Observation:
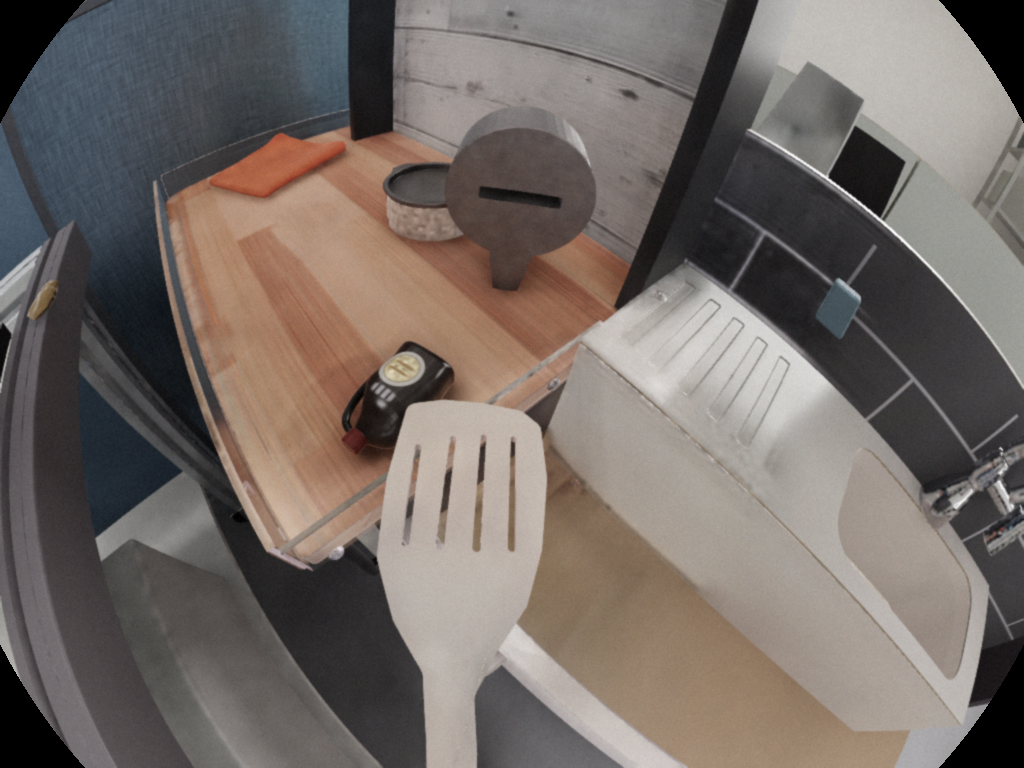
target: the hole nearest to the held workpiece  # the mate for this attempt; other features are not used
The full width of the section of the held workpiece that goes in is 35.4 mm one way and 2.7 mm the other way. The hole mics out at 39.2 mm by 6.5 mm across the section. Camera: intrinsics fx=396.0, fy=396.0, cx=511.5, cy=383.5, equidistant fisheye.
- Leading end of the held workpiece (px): (474, 404)
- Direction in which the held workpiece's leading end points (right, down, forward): [-0.01, -0.69, 0.72]
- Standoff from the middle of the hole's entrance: 115.0 mm
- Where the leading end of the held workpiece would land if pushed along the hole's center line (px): (501, 195)
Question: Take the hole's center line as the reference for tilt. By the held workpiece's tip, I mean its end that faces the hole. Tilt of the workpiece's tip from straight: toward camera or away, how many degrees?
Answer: Away, 11°
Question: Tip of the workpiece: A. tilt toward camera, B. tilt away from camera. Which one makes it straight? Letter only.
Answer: A
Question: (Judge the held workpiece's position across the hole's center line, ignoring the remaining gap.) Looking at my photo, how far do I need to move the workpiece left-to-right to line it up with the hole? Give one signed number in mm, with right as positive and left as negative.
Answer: +8.7 mm
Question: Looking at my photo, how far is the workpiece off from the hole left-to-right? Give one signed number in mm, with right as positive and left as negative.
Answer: -8.7 mm
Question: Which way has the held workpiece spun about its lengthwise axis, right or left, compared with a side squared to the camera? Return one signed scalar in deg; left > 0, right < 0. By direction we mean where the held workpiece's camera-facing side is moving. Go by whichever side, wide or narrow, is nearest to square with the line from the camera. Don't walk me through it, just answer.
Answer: -2
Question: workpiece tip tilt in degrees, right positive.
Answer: -2
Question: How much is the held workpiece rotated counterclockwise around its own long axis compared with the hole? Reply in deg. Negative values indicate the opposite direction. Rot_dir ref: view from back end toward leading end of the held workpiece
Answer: -1
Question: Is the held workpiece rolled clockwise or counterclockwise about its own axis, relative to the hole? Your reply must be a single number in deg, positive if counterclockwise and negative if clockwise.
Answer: -1
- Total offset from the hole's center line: 8.7 mm
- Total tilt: 11 degrees
